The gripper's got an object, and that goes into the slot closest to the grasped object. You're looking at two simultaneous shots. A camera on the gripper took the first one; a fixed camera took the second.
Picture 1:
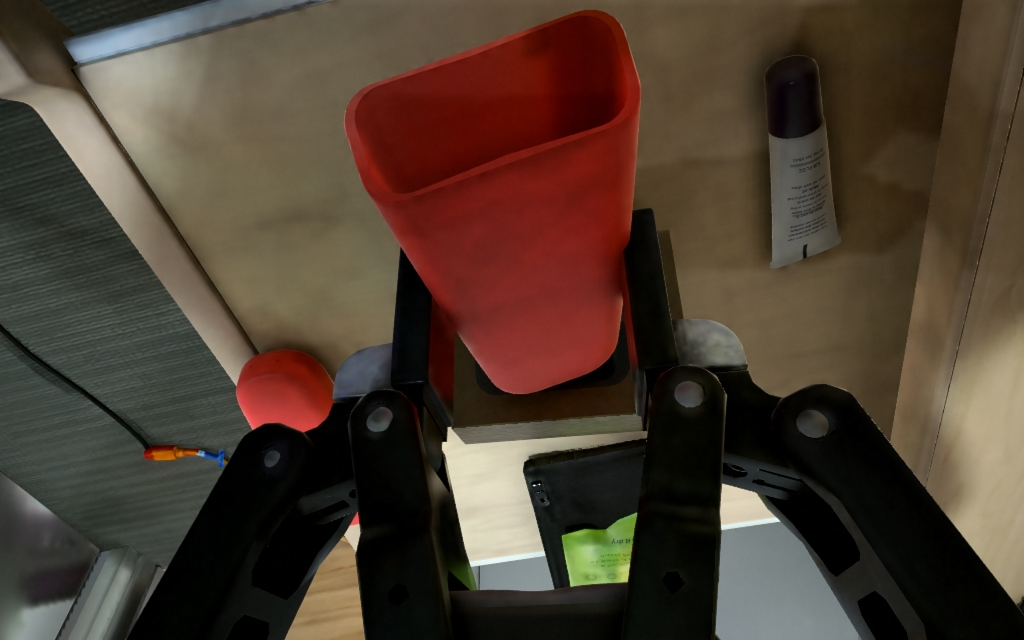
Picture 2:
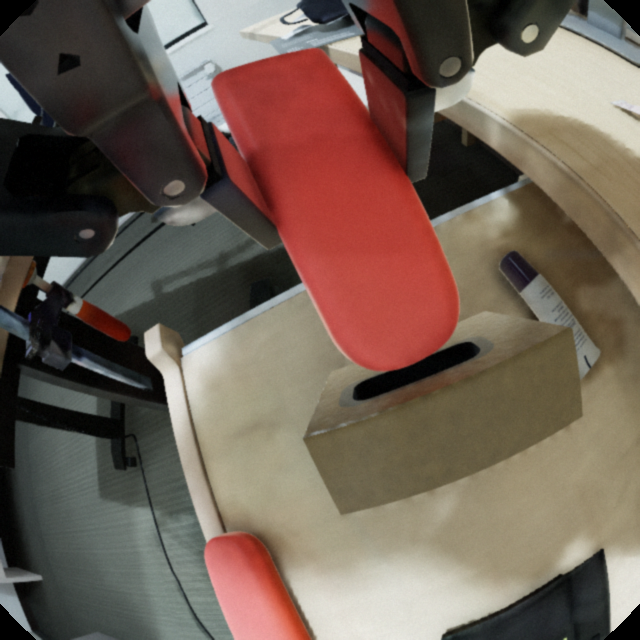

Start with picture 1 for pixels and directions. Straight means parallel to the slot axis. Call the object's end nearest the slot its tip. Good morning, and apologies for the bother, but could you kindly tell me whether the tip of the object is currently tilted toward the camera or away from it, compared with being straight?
Toward

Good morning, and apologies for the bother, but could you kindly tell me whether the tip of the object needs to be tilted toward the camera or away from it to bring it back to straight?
Away

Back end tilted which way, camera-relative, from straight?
Away from the camera.

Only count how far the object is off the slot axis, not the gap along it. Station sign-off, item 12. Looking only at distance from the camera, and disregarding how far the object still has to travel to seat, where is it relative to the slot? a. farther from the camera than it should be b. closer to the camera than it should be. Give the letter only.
b

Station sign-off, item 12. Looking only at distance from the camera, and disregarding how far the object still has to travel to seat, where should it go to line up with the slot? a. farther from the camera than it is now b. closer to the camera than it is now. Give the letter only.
a

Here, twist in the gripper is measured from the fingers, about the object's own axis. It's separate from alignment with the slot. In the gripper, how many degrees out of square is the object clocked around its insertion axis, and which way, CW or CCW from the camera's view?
16° CCW

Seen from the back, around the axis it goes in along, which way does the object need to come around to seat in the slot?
Clockwise

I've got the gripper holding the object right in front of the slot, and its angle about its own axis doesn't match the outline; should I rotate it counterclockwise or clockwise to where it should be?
Rotate it 15° clockwise.

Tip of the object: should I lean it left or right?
Left.
